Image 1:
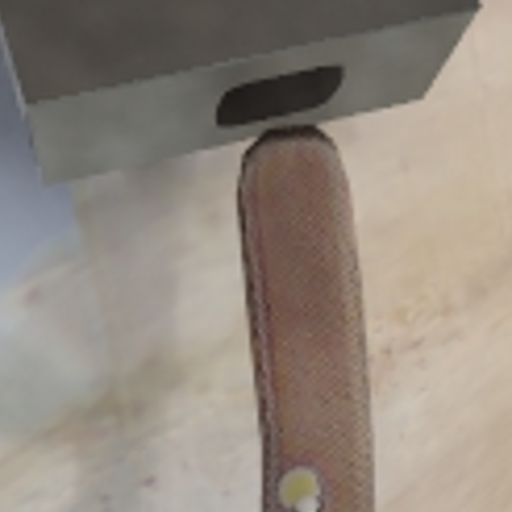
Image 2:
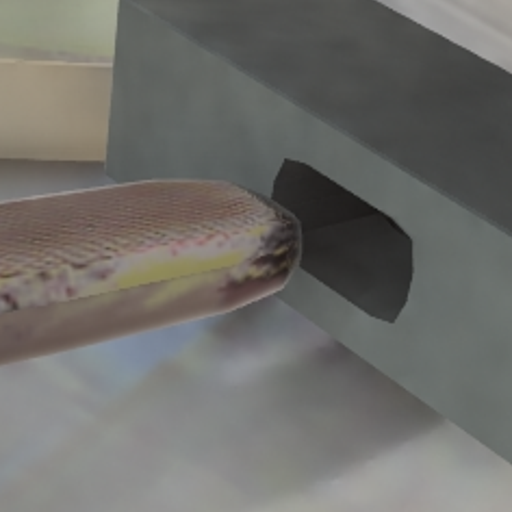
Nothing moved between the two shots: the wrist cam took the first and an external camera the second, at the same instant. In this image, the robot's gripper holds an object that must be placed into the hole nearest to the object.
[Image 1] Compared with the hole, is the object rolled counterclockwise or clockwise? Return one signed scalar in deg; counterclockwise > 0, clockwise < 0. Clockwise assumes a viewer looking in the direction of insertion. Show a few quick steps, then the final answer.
Across its leading end, its midline runs from [254, 137] to [324, 131]
Matched to the hole, that would run from [254, 134] to [323, 134]
So it's rolled about 9° counterclockwise
Answer: 9
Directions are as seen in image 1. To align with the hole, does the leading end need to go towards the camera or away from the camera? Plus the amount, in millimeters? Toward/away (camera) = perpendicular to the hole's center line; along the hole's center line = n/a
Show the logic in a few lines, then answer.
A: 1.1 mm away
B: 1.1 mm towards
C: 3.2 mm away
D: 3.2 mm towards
Image 1: leading end at [289, 134], hole at [279, 97]
Image 2: leading end at [279, 228], hole at [338, 240]
Let g be the gap along the axis, d the offset away from image 1's camera, and s the offset to the right in image 1
s ≈ -0.2 mm
In image 1 it looks 6.6 mm out along the axis: 0.89 g + 0.46 d = 6.6
In image 2 it looks -3.1 mm across the axis (down is positive): 0.96 d + 0.29 s = -3.1
Solving: g = 9.1 mm, d = -3.2 mm
Answer: C
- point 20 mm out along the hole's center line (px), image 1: [308, 193]
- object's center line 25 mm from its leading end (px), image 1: [297, 265]
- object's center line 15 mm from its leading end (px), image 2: [159, 249]
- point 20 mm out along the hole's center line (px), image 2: [209, 274]
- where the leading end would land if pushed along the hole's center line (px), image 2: [335, 215]
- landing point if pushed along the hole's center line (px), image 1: [275, 89]
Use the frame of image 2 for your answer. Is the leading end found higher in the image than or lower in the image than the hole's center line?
higher
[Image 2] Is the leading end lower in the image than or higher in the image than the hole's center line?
higher
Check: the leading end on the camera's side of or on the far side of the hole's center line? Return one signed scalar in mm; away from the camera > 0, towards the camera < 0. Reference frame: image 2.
-0.7
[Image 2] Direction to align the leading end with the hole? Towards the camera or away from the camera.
away
